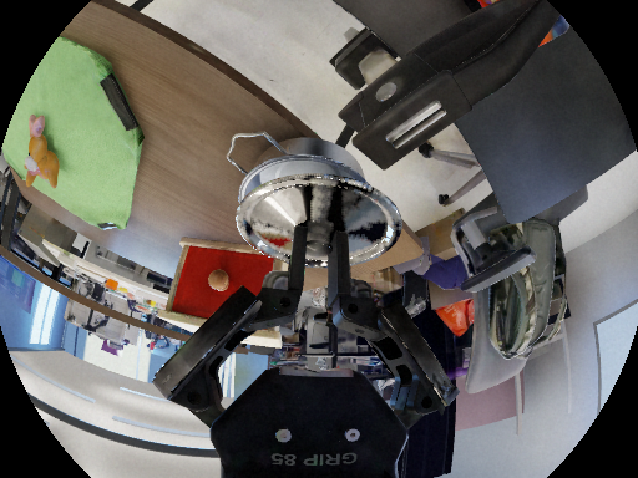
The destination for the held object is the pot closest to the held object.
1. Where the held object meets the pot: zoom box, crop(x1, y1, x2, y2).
crop(230, 20, 540, 330)
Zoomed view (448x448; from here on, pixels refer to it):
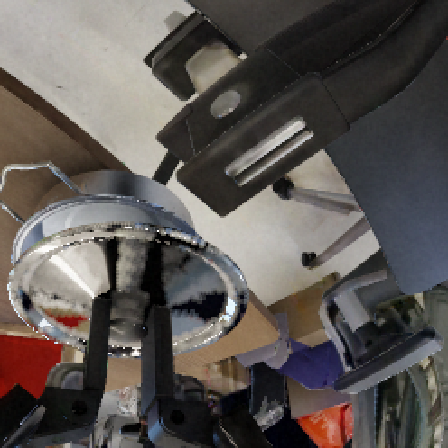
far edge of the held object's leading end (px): (122, 347)
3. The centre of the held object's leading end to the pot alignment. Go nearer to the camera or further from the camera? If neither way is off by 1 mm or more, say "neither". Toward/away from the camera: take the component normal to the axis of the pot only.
further
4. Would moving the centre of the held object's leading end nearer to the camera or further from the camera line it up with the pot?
further
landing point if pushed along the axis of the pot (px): (130, 257)
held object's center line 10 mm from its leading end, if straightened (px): (126, 325)
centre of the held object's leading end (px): (127, 305)
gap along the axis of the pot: 27 mm
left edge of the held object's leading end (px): (26, 297)
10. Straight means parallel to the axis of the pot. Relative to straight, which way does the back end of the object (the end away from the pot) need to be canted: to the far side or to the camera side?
Camera side
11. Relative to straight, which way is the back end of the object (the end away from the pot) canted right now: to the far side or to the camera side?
Far side
